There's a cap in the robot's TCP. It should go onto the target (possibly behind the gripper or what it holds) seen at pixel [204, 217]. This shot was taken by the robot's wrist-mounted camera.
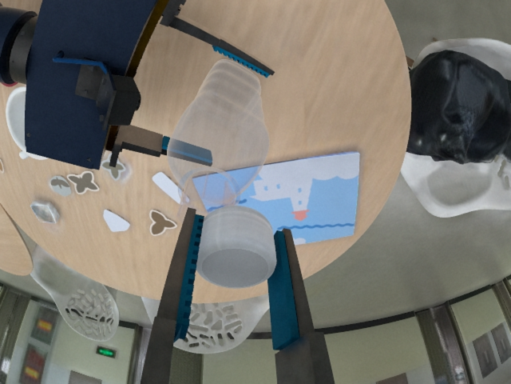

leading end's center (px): (235, 230)
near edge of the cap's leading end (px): (240, 203)
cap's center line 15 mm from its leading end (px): (235, 256)
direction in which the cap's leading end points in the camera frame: [-0.04, -0.59, 0.81]
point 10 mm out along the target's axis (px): (202, 234)
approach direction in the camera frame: [-0.03, -0.66, 0.75]
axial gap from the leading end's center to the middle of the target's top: 8 mm
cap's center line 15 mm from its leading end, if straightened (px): (235, 258)
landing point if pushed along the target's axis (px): (236, 218)
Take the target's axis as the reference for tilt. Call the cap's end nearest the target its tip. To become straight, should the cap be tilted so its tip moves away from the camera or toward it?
It should be tilted so its tip moves toward the camera.
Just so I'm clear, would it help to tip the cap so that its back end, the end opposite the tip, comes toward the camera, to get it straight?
No
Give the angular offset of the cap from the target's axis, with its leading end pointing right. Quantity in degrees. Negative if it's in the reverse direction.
0
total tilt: 5 degrees
